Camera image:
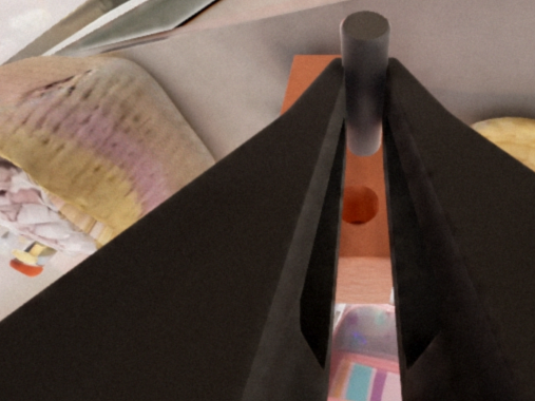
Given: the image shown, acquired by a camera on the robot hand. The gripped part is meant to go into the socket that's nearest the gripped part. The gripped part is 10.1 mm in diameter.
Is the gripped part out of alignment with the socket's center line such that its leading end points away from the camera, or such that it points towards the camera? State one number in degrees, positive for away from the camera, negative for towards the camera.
8

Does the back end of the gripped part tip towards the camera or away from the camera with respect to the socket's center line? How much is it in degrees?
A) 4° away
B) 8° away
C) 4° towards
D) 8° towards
D

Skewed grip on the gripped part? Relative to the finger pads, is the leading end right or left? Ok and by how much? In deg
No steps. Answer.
0°

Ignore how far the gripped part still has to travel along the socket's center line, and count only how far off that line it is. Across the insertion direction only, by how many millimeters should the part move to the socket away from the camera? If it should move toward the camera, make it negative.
-6.3 mm
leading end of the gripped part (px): x=363, y=144
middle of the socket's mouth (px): x=357, y=203
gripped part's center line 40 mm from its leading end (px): x=365, y=42
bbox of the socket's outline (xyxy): [334, 184, 379, 224]
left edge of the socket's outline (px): x=334, y=203
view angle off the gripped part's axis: 32°
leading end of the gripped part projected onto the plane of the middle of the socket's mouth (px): x=363, y=188
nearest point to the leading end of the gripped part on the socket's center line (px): x=356, y=161
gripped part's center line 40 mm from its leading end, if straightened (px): x=364, y=26
